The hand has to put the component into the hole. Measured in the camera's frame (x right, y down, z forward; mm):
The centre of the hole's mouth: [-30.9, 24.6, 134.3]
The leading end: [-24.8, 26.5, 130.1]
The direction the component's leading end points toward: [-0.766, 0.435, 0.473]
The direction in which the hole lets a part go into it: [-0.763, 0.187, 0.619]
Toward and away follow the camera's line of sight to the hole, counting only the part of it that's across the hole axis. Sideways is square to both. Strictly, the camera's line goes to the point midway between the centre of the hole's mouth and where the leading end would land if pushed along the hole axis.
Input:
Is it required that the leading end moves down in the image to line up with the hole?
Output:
No
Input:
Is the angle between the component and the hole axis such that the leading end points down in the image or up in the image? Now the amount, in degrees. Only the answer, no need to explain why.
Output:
16° down
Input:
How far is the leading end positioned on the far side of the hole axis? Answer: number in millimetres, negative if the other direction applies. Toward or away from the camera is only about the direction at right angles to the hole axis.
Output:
+1
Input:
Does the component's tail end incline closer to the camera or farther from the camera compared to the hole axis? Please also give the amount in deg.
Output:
6° farther
